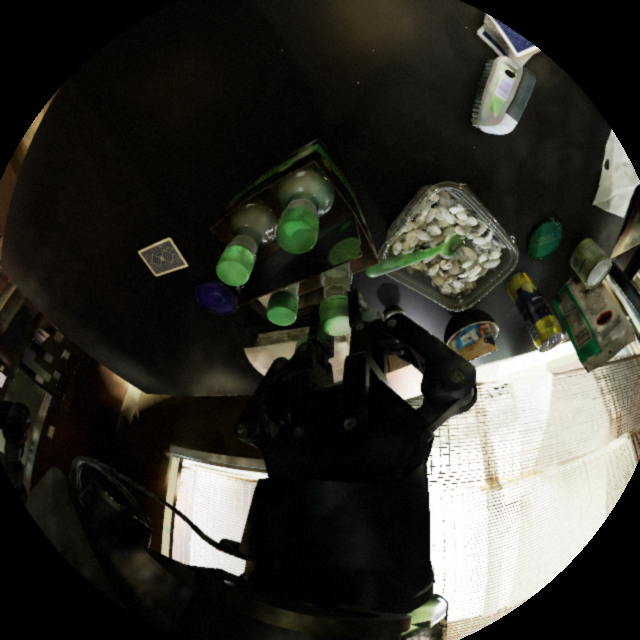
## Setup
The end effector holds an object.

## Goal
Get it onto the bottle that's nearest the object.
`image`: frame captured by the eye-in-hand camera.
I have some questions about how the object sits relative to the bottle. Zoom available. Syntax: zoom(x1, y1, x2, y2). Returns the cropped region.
zoom(280, 250, 380, 350)
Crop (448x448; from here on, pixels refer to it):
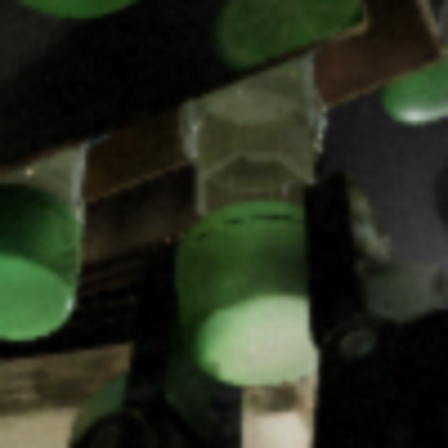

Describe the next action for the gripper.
Swing the object's rear end 6 deg left and 2 deg closer to the camera, pivoting on its leading end. Move the object 2.5 mm closer to the camera. Then push it straight on.
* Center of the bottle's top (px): (254, 195)
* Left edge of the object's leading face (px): (176, 260)
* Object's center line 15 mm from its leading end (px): (265, 327)
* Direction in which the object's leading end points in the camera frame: [-0.07, -0.80, 0.60]
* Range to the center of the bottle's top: 17.9 cm
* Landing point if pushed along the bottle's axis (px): (253, 206)
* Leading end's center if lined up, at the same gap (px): (255, 241)
